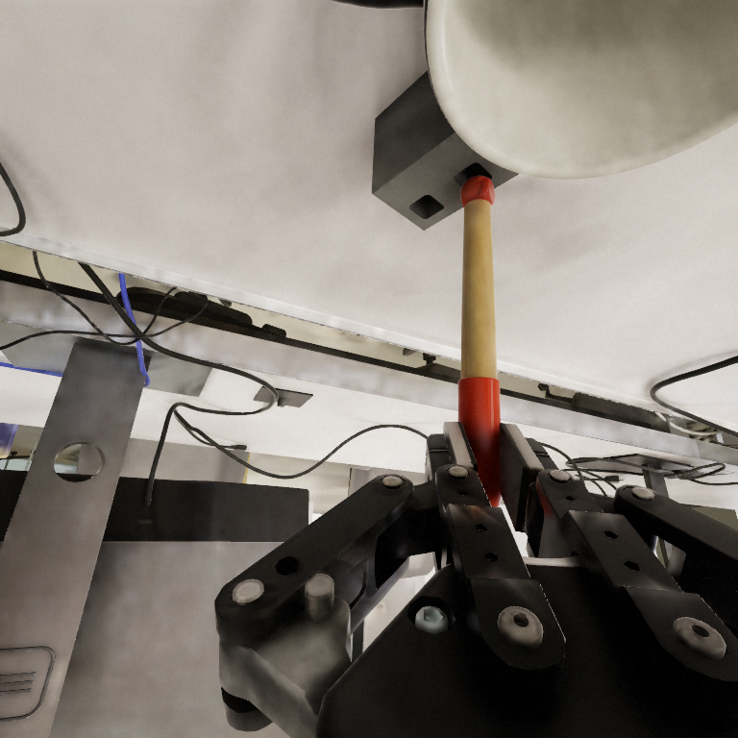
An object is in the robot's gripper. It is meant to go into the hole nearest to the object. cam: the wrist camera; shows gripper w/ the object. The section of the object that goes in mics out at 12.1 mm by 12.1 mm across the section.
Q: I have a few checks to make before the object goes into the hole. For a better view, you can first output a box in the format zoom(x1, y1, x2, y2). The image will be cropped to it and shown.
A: zoom(390, 120, 540, 270)
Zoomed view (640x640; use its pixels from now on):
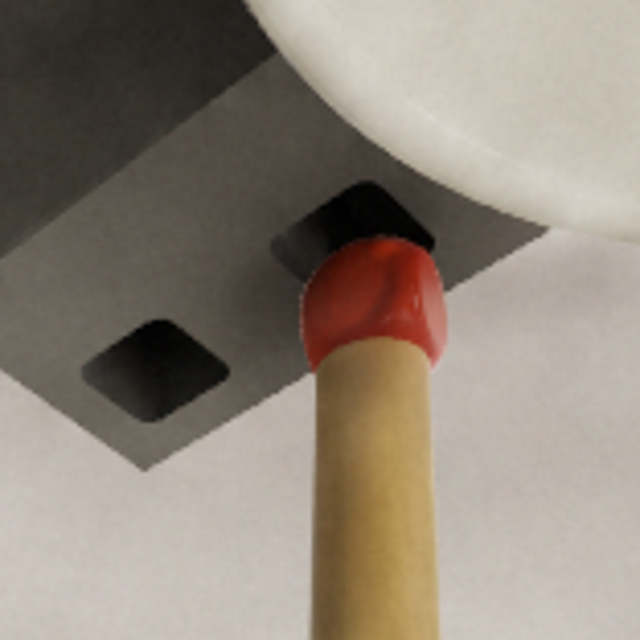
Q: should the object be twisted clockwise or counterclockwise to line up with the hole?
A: counterclockwise
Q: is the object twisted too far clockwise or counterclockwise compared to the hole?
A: clockwise
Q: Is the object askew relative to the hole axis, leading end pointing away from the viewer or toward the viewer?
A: toward
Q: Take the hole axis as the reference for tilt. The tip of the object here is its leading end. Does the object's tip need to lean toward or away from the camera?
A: It needs to lean away from the camera.
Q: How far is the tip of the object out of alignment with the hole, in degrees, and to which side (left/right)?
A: 3 degrees, right
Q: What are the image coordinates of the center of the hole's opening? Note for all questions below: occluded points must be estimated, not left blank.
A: [352, 246]
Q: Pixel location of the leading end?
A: [373, 262]
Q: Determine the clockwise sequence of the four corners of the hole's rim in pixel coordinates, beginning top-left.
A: [261, 246], [369, 174], [443, 246], [336, 312]
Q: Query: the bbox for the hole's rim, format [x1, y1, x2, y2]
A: [261, 174, 443, 312]
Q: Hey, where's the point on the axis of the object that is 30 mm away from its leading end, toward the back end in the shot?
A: [375, 537]
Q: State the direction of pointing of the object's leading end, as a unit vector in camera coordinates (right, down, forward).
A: [0.05, -0.98, 0.21]
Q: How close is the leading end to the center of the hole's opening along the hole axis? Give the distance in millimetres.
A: 2 mm
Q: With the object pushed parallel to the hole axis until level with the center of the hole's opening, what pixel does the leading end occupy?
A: [372, 243]
